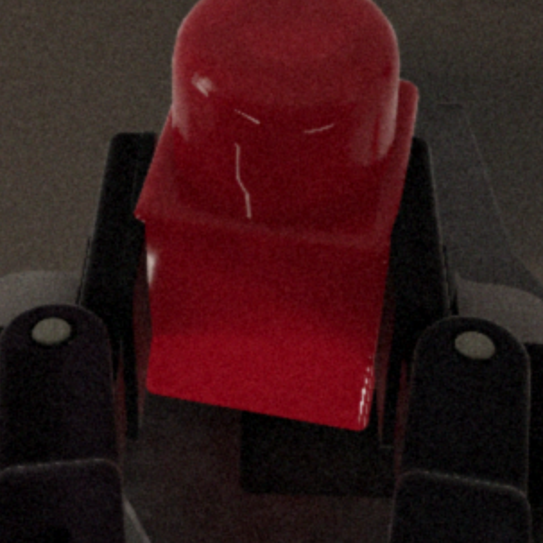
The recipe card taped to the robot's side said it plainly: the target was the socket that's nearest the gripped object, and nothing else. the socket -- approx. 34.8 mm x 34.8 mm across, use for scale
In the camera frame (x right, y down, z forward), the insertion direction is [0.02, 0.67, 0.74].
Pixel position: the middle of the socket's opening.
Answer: (355, 396)
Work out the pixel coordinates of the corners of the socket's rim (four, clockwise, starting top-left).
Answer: (243, 303), (459, 309), (481, 501), (239, 493)
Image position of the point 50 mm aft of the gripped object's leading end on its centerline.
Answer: (285, 68)
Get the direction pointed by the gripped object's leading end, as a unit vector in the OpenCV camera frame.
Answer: [0.02, 0.67, 0.74]
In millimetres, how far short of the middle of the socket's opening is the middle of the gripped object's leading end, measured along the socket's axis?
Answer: 15 mm
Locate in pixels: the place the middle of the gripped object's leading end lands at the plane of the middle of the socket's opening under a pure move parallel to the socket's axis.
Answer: (271, 381)
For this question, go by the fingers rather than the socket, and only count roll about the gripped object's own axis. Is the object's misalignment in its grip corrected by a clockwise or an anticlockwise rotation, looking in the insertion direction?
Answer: Anticlockwise
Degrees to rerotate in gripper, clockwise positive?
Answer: -10°
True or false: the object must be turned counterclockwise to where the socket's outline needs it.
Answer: True
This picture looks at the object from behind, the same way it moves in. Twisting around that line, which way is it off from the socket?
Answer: Clockwise.
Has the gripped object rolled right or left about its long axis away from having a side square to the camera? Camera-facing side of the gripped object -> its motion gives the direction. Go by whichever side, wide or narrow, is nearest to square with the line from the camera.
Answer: Left
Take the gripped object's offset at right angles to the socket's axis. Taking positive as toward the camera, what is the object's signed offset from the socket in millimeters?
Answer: -1 mm
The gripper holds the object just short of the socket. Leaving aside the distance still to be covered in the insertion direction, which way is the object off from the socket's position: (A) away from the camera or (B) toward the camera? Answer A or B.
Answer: A
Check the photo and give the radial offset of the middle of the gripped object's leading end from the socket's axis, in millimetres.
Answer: 13 mm
